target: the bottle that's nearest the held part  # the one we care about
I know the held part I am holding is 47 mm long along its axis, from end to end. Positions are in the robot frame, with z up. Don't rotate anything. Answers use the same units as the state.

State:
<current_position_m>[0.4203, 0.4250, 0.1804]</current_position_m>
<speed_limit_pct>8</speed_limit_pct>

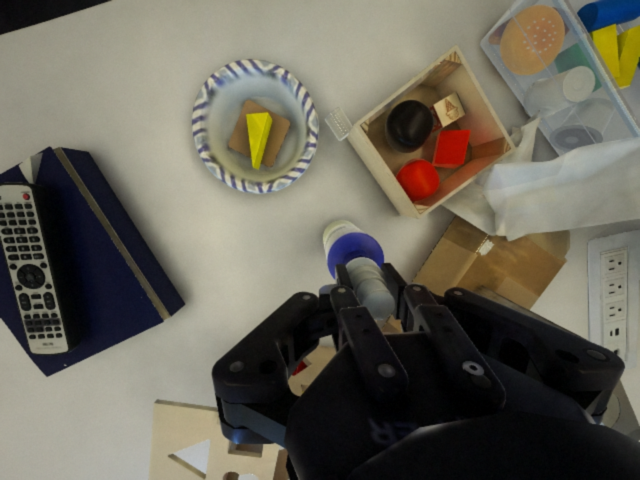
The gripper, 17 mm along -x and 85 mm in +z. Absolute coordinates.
[0.4033, 0.4250, 0.2654]
